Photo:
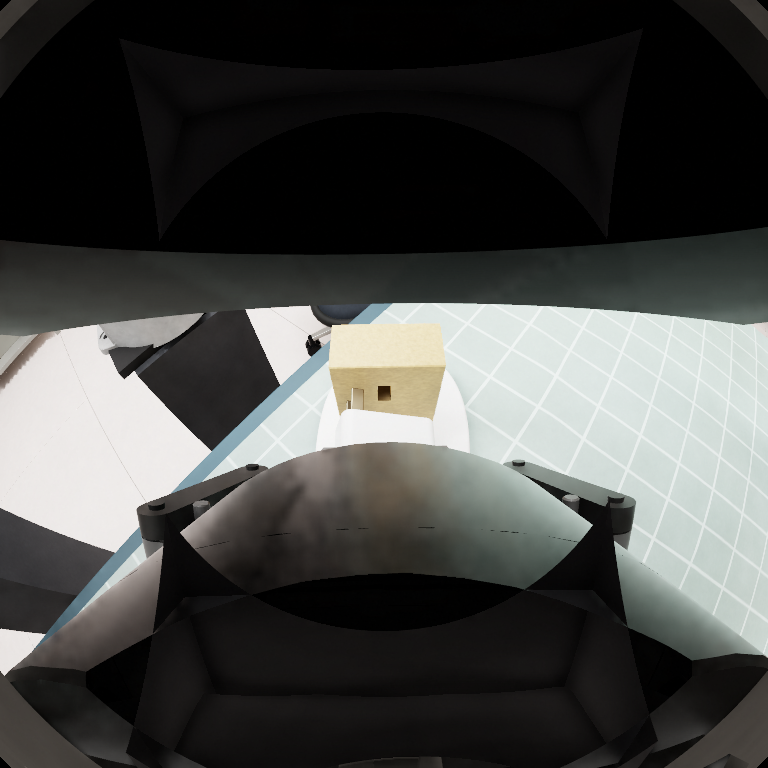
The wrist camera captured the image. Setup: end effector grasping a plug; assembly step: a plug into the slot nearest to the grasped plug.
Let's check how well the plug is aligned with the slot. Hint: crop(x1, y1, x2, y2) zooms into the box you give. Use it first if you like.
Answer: crop(280, 350, 410, 480)
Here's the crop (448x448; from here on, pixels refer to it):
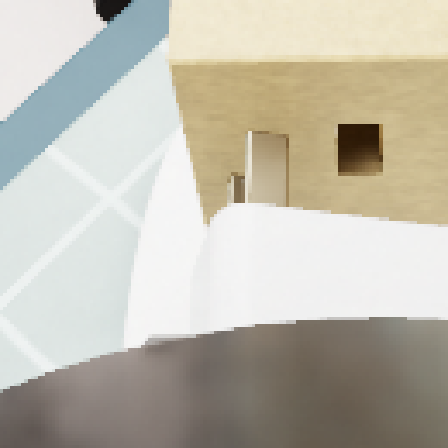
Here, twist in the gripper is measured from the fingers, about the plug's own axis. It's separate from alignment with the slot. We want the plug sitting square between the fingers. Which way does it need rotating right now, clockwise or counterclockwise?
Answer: It needs rotating counterclockwise, by 16°.
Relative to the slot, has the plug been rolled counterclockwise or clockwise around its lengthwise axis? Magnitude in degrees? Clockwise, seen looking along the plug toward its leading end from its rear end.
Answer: clockwise, 16°
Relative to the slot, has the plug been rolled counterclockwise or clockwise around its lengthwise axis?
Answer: clockwise
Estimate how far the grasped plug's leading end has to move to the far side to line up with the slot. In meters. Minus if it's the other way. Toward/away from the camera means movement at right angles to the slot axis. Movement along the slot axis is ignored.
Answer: 0.0043
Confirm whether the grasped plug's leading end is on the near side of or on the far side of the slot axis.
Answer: near side
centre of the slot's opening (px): [359, 150]
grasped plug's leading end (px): [258, 156]
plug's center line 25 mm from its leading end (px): [254, 308]
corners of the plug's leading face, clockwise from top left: [247, 128], [289, 134], [269, 182], [229, 176]
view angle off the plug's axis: 58°
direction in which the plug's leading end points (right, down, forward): [-0.02, -0.83, 0.55]
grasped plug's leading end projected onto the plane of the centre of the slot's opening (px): [259, 134]
